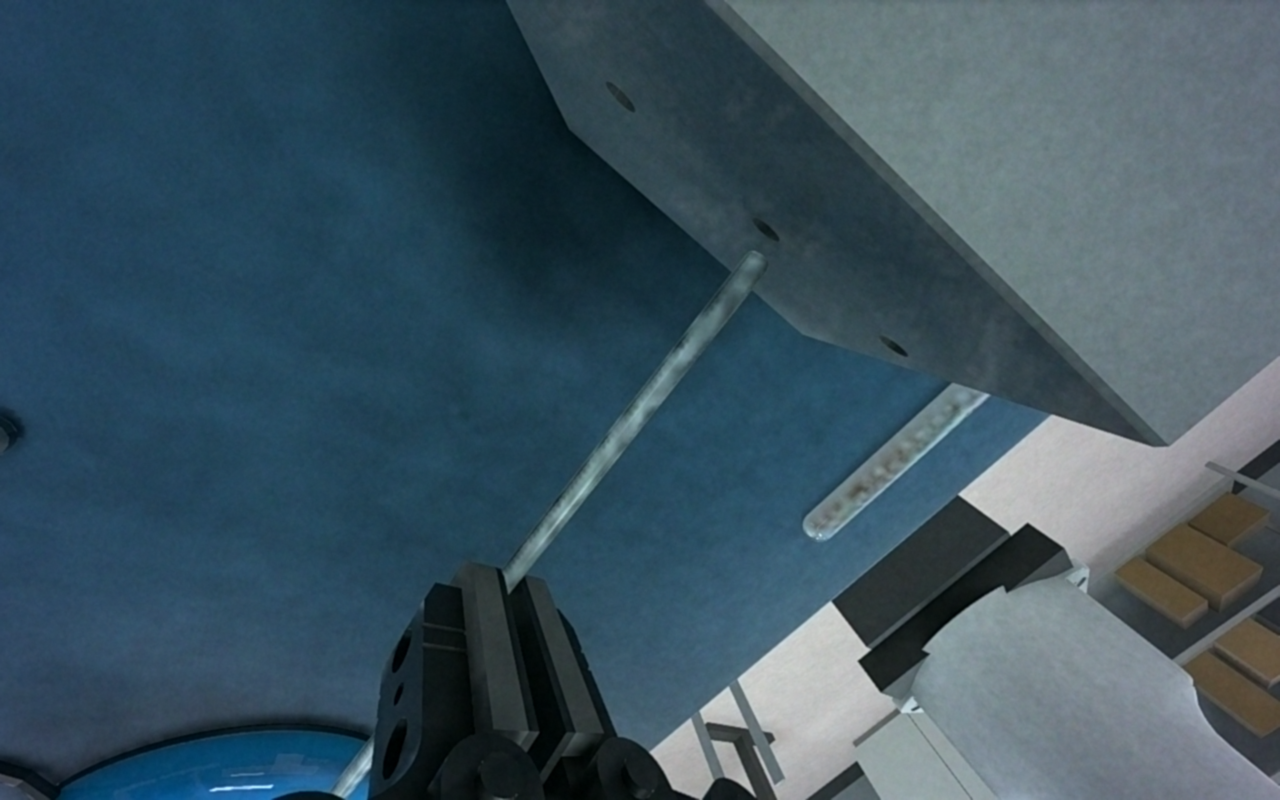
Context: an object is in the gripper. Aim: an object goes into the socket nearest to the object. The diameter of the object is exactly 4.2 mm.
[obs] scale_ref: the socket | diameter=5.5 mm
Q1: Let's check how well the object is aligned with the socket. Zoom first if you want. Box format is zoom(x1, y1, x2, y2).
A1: zoom(600, 180, 860, 440)
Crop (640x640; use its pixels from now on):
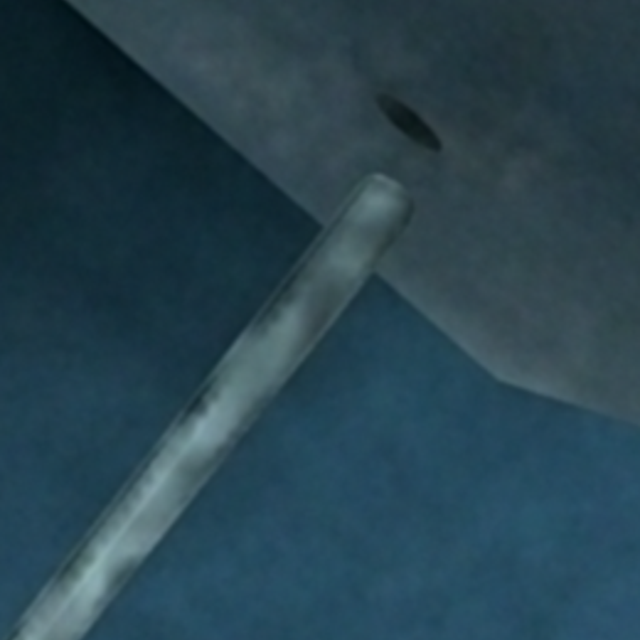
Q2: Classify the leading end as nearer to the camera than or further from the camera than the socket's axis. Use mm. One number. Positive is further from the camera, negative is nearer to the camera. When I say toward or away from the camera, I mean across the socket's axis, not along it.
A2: +2.6
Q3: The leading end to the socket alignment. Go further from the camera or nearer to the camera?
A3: nearer
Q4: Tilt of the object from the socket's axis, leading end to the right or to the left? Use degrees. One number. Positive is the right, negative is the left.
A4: -2
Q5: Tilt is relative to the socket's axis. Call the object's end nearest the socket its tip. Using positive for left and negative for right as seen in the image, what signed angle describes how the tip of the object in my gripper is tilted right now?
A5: 2°
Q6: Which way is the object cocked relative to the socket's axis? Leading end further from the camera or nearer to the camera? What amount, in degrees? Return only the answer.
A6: 0°
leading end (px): [397, 187]
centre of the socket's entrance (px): [407, 122]
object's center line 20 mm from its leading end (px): [208, 427]
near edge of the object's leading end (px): [402, 182]
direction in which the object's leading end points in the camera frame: [0.60, -0.77, -0.21]
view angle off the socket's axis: 76°
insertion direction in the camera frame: [0.63, -0.75, -0.21]
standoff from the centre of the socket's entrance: 2.8 mm
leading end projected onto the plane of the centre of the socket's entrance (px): [426, 152]
